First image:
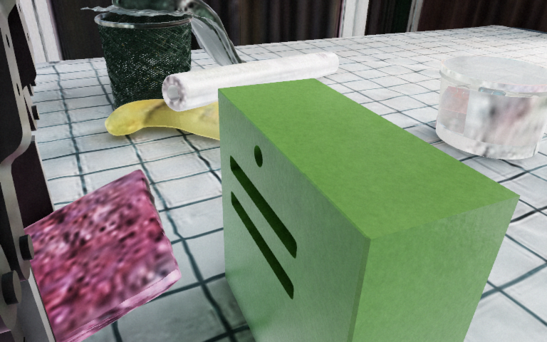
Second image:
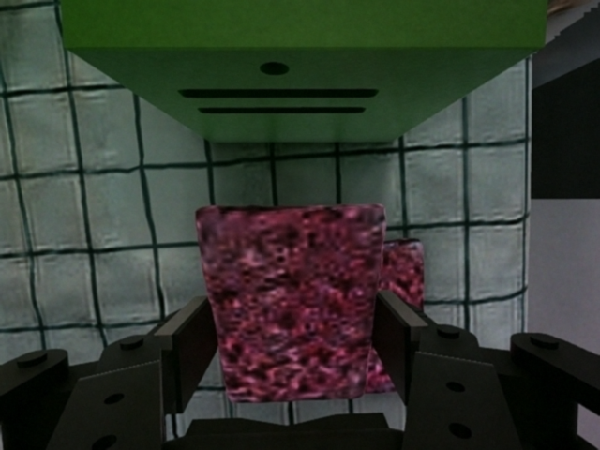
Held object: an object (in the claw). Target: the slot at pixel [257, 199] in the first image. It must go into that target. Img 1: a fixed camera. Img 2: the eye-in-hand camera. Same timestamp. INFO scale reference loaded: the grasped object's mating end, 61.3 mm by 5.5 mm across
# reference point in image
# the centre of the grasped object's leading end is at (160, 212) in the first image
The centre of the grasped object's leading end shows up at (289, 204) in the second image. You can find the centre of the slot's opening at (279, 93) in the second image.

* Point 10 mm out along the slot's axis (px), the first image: (232, 205)
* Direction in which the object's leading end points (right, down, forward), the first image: [0.86, -0.48, 0.18]
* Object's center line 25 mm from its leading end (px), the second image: (291, 271)
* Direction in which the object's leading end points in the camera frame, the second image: [-0.01, -0.90, -0.44]
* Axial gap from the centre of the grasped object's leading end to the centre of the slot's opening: 35.7 mm
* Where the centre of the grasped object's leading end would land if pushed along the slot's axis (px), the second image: (289, 86)
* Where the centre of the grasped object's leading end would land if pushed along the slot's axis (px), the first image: (261, 190)
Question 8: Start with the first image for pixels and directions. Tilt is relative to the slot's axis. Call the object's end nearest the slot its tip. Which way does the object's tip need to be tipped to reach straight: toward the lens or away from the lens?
Away from the lens, by 11.9°.
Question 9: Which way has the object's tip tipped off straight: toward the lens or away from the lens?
Toward the lens, by 11.9°.
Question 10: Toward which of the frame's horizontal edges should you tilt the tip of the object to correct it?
Toward the bottom edge
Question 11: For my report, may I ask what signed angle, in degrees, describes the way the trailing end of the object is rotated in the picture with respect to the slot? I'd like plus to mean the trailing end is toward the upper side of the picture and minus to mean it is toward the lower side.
-17.4°
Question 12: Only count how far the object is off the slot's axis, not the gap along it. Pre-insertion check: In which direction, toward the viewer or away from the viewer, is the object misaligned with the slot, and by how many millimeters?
Toward the viewer, 6.1 mm
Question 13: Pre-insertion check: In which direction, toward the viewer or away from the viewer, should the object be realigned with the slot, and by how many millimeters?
Away from the viewer, 6.1 mm
